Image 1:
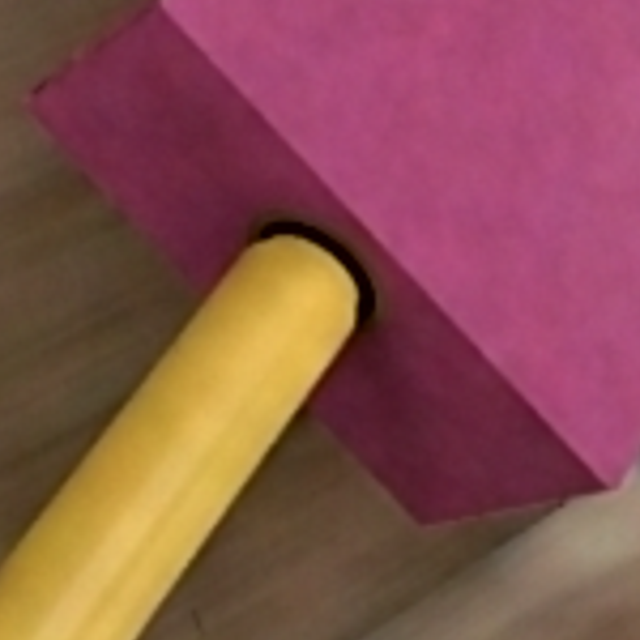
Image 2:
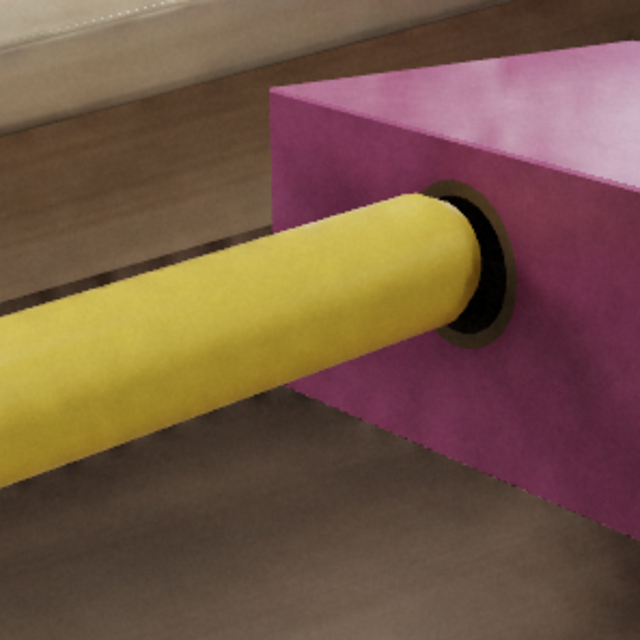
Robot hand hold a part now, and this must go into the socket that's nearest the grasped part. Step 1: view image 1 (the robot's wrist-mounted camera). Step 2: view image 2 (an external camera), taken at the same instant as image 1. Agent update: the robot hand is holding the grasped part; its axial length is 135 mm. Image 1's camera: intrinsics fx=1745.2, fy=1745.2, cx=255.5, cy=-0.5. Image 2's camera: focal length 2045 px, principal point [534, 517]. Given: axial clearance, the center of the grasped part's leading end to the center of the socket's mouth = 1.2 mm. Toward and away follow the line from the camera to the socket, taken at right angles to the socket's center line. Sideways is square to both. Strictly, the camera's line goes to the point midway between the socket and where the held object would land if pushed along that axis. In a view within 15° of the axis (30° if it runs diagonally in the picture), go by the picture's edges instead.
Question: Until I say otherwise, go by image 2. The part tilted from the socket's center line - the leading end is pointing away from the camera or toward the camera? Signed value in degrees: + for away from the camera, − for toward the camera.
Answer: +1.2

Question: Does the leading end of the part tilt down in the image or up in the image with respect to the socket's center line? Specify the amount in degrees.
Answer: Up, 5.4°

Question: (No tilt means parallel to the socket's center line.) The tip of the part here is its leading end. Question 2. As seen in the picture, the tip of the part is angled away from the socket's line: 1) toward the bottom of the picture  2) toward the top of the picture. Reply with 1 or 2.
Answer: 2
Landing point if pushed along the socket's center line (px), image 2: [454, 250]
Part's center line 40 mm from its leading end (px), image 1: [102, 561]
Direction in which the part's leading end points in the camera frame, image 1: [0.55, -0.65, 0.53]
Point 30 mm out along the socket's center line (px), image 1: [164, 468]
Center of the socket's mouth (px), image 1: [316, 272]
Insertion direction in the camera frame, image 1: [0.54, -0.58, 0.60]
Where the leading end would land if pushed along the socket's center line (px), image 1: [318, 263]
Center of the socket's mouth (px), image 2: [459, 265]
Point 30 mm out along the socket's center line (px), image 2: [230, 314]
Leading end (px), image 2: [445, 251]
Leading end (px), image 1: [312, 271]
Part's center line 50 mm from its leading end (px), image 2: [54, 383]
